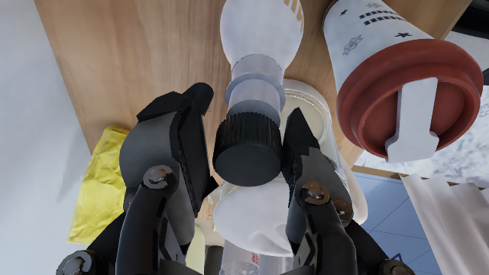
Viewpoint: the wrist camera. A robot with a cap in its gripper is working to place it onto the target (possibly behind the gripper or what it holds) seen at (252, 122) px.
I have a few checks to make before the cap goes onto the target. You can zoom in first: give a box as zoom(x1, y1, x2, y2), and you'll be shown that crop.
zoom(190, 90, 300, 200)
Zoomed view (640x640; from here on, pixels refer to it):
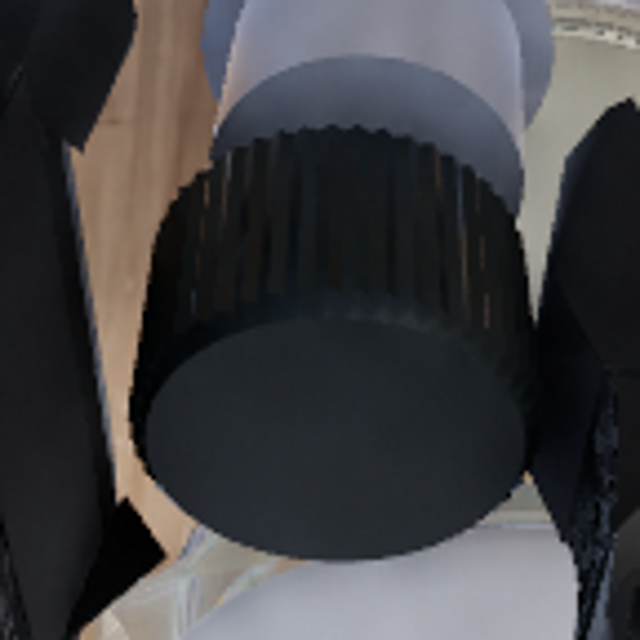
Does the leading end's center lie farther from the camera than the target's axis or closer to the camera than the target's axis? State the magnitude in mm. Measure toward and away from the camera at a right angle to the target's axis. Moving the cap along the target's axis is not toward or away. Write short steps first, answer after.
Leading end at (338, 271), target at (364, 185)
Gap along the axis ≈ 2.8 mm
Pushed straight on, it lands at (340, 248)
Its miss has a component of 64.8 px farther from the camera
Scale that way ≈ 8.95 px/mm
Offset = 64.8 / 8.95 = 7.2 mm
Answer: farther, 7.2 mm
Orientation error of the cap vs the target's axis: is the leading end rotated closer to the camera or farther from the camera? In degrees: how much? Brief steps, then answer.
If it were straight, the cap would be seen about 43° from end-on
It's seen about 44° from end-on
Its tail end leans 44 - 43 = 1° farther from the camera, so its leading end points closer to the camera
Answer: closer, 1°
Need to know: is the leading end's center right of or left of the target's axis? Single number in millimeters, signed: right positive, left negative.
-1.5
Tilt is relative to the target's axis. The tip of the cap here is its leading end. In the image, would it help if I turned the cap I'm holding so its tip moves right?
Yes
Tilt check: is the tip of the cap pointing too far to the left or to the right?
left
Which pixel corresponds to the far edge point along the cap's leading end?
(327, 395)
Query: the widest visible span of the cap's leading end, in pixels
373 px
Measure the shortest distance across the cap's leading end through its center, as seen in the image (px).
270 px
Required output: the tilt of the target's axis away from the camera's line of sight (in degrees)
40°
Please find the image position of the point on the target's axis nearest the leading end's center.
(362, 208)
